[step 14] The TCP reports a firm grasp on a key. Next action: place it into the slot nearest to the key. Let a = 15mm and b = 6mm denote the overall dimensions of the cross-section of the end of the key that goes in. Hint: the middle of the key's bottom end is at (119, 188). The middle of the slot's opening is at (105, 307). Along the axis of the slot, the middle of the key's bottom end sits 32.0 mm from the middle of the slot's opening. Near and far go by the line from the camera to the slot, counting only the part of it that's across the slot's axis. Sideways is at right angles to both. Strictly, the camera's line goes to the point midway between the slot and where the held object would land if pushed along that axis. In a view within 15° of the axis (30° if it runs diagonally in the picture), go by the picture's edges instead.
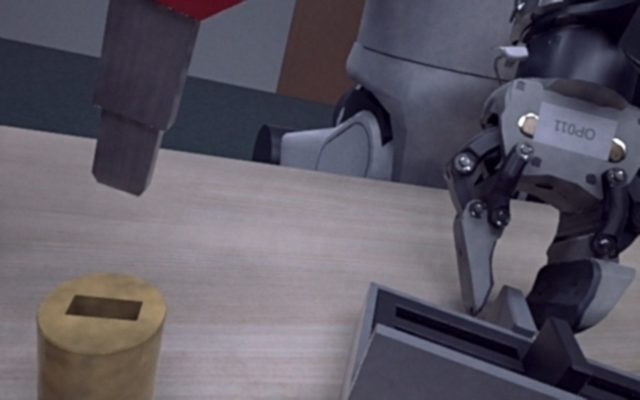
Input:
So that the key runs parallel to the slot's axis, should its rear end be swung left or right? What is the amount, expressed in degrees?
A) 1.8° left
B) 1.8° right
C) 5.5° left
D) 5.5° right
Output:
C

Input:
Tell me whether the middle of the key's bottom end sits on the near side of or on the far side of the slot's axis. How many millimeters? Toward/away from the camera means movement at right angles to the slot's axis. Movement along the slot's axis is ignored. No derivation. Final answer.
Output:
Far side, 3.8 mm

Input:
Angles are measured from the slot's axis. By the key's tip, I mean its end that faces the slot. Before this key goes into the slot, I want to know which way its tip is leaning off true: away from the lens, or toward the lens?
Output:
Away from the lens

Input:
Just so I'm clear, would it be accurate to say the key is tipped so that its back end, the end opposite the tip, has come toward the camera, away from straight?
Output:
Yes

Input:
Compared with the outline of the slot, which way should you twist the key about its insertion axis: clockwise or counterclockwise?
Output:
Twist it counterclockwise.

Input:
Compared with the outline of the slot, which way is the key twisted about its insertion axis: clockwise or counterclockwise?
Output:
It's twisted clockwise.

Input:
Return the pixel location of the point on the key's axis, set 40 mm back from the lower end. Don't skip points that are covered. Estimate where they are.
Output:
(155, 17)

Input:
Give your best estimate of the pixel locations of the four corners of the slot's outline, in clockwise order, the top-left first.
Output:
(74, 294), (143, 301), (137, 321), (64, 314)

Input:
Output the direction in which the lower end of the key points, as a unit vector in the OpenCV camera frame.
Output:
[-0.39, 0.79, 0.48]

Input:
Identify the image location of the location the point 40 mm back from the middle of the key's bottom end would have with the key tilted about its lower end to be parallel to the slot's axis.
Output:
(133, 5)

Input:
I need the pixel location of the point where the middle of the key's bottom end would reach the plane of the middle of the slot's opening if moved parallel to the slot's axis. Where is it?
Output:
(110, 297)
